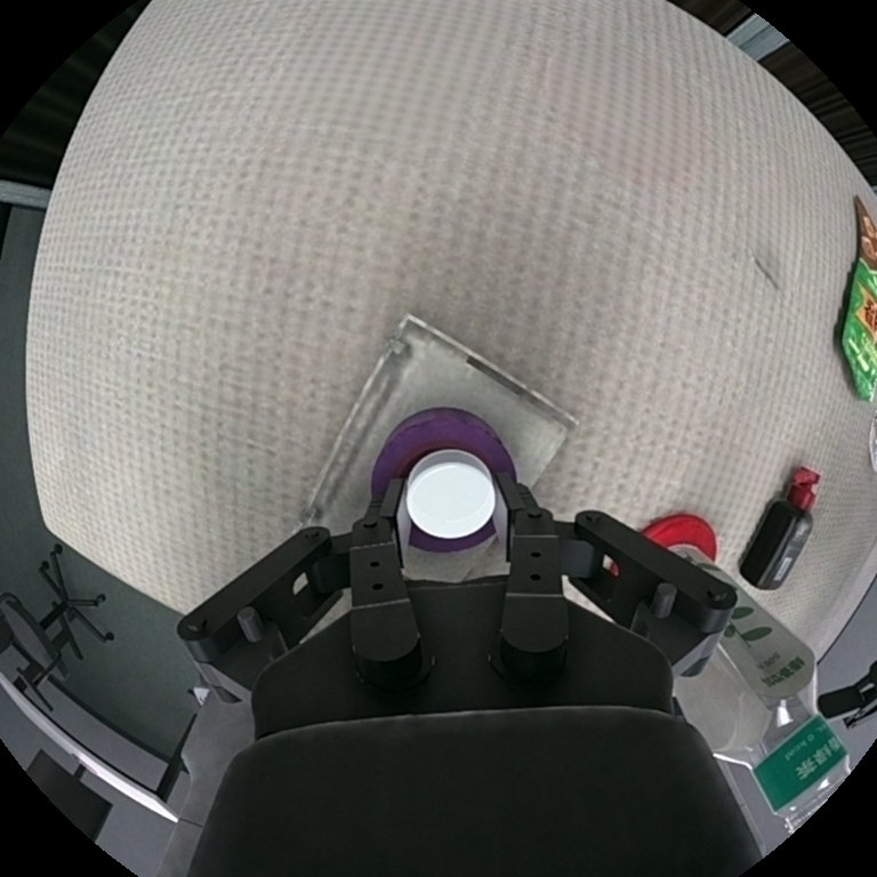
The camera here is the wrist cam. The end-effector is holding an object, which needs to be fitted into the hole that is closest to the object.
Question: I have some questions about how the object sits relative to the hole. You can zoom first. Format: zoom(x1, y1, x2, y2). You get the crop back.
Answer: zoom(360, 390, 540, 570)
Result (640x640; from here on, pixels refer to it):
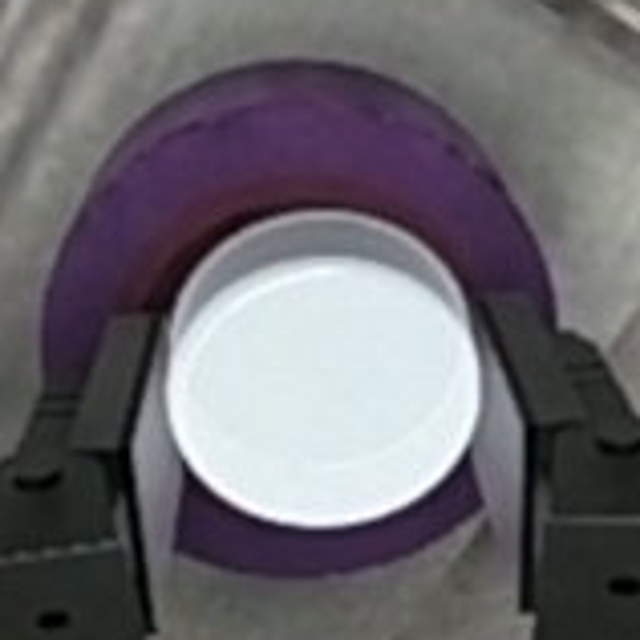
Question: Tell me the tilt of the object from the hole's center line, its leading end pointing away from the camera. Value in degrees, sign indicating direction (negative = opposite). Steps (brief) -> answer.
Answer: Leading end at [320, 348]
10 mm back along its center line: [323, 391]
If it were straight, that would be at [323, 382]
The difference has a component of 8.6 px away from the camera
At about 7.67 px/mm, that's 8.6 / 7.67 = 1.1 mm
Its tail end leans asin(1.1 / 10) = 6° that way, so its leading end points towards the camera
Final answer: -6
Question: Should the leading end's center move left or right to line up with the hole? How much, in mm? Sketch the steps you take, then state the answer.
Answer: Leading end at [320, 348], hole at [300, 361]
Gap along the axis ≈ 4.2 mm
Pushed straight in, it lands at [319, 335]
Its miss has a component of 20.9 px right
Scale that way ≈ 7.8 px/mm
Offset = 20.9 / 7.8 = 2.7 mm
Final answer: 2.7 mm left
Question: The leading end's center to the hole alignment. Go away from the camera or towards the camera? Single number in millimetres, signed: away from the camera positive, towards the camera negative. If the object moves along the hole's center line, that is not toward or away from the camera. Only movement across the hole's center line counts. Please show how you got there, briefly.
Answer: Leading end at [320, 348], hole at [300, 361]
Gap along the axis ≈ 4.2 mm
Pushed straight in, it lands at [319, 335]
Its miss has a component of 25.4 px towards the camera
Scale that way ≈ 7.15 px/mm
Offset = 25.4 / 7.15 = 3.6 mm
Final answer: 3.6
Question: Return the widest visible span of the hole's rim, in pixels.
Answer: 332
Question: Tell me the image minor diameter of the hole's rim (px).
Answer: 302
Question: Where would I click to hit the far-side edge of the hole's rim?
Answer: [309, 505]
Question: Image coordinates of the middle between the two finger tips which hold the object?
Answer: [324, 399]
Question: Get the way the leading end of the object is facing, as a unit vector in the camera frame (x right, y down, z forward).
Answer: [-0.01, -0.38, 0.92]
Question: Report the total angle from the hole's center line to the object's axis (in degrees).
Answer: 6
